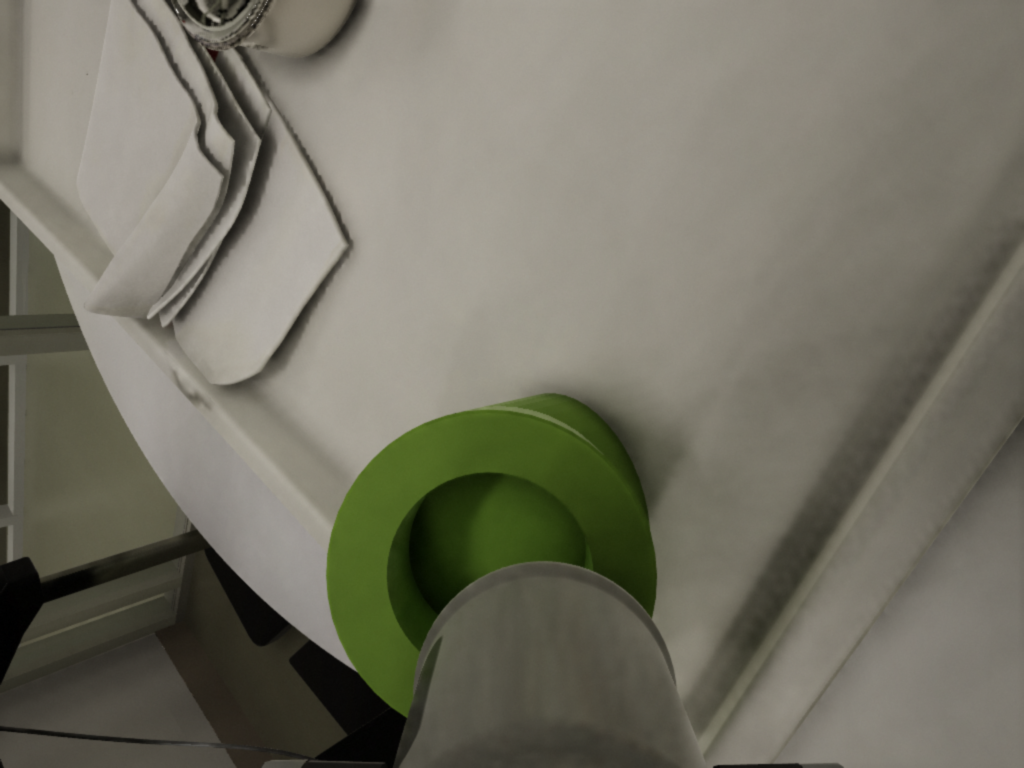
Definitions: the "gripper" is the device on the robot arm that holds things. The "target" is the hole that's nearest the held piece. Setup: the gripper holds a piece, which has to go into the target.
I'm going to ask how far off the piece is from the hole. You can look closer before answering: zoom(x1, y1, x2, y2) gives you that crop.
zoom(290, 218, 840, 768)
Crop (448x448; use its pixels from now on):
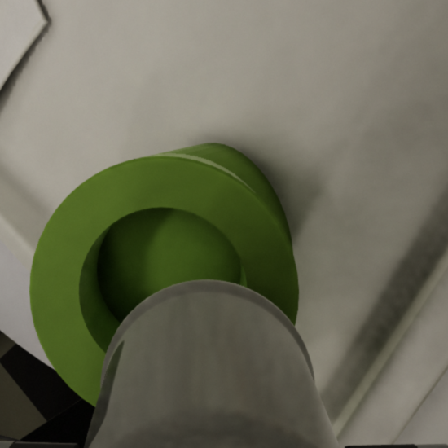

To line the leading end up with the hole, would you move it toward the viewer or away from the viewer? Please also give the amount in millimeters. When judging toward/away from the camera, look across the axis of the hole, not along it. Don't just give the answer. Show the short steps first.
Leading end at (206, 384), hole at (162, 291)
Gap along the axis ≈ 29.5 mm
Pushed straight in, it lands at (206, 334)
Its miss has a component of 36.2 px away from the viewer
Scale that way ≈ 3.65 px/mm
Offset = 36.2 / 3.65 = 9.9 mm
Answer: toward, 9.9 mm

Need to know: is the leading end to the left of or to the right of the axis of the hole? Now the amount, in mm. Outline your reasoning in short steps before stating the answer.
Leading end at (206, 384), hole at (162, 291)
Gap along the axis ≈ 29.5 mm
Pushed straight in, it lands at (206, 334)
Its miss has a component of 48.4 px to the right
Scale that way ≈ 3.64 px/mm
Offset = 48.4 / 3.64 = 13.3 mm
Answer: right, 13.3 mm

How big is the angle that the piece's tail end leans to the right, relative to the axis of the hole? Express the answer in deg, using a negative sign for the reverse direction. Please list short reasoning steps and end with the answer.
Leading end at (206, 384)
20 mm back along its center line: (209, 435)
If it were straight, that would be at (207, 436)
The difference has a component of 1.6 px to the right
At about 5.61 px/mm, that's 1.6 / 5.61 = 0.3 mm
Its tail end leans asin(0.3 / 20) = 1° that way, so its leading end points to the left
Answer: 1

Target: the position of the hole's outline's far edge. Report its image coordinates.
(152, 376)

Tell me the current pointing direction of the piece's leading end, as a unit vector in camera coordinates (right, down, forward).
[0.03, 0.02, 1.00]

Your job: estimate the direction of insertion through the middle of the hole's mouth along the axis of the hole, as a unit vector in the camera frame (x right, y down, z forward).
[0.04, 0.01, 1.00]

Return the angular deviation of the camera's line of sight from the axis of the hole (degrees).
17 degrees

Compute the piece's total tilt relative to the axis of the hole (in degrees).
1 degree
